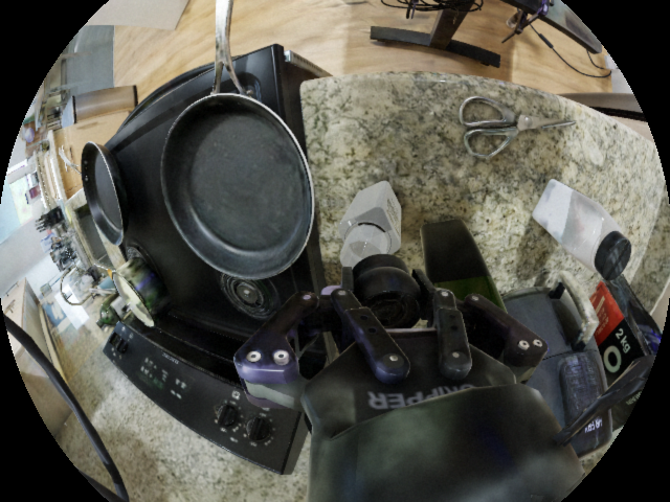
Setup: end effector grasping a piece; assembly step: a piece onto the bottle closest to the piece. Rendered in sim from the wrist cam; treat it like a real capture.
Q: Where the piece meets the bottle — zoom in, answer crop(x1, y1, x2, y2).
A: crop(280, 190, 440, 350)
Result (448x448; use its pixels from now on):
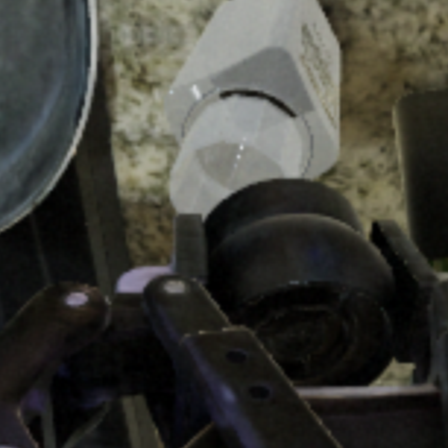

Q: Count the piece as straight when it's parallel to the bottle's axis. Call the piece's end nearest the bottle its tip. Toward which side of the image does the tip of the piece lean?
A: Left

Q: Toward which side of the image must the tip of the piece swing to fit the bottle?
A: Right

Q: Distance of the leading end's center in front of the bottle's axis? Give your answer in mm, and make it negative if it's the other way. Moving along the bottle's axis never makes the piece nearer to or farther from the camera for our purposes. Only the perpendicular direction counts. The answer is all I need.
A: 6

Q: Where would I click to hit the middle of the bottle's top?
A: (231, 194)

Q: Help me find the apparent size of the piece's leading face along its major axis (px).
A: 169 px

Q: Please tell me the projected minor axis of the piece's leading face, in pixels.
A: 129 px

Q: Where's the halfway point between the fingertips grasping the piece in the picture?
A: (284, 244)

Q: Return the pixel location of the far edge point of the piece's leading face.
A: (262, 308)

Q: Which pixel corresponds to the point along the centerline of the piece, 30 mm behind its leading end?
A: (295, 327)

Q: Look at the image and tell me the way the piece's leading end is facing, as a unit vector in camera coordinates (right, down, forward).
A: [0.01, -0.54, 0.84]

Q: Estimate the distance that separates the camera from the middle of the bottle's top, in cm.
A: 20.8 cm

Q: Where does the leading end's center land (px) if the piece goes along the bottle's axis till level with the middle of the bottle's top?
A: (288, 191)

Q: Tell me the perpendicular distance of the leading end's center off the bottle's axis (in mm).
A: 19 mm
